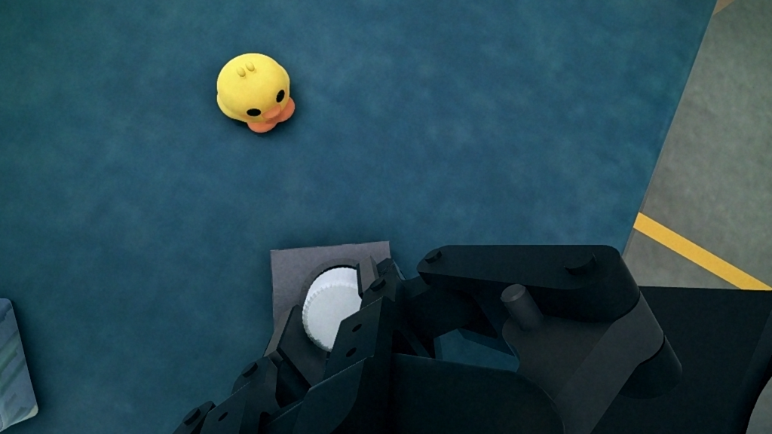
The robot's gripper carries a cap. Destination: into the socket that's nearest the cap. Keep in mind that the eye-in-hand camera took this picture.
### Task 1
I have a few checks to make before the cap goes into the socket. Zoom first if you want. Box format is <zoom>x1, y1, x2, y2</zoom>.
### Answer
<zoom>270, 260, 400, 390</zoom>
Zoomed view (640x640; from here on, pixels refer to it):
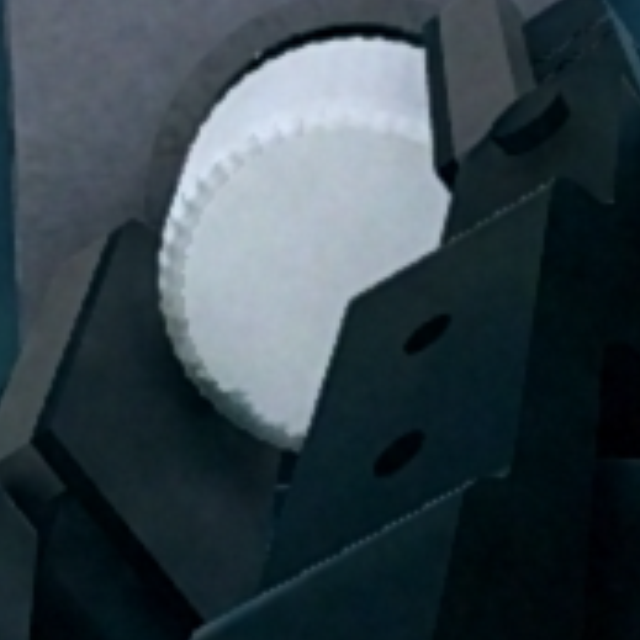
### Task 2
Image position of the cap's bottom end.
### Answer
[358, 207]
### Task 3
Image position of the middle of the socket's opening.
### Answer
[356, 199]
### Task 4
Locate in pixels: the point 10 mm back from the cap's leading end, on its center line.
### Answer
[354, 252]
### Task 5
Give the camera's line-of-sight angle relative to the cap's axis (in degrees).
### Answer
21 deg
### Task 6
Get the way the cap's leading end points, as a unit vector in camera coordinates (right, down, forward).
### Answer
[-0.07, -0.15, 0.99]
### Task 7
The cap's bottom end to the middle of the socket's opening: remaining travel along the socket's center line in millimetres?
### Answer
Unclear when looking along the axis: about 2 to 21 mm. A look from the side would settle it.
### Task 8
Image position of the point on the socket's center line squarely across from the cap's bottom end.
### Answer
[356, 203]
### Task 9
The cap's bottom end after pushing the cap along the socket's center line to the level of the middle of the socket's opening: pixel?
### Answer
[358, 203]
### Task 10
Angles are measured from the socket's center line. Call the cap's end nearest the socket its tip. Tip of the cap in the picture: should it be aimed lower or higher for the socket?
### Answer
lower
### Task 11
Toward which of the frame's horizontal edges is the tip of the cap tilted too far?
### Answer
Toward the top edge
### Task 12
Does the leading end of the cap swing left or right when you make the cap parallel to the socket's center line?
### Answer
left
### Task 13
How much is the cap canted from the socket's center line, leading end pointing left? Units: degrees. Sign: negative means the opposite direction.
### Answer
-2
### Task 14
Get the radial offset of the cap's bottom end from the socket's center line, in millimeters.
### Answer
0.4 mm
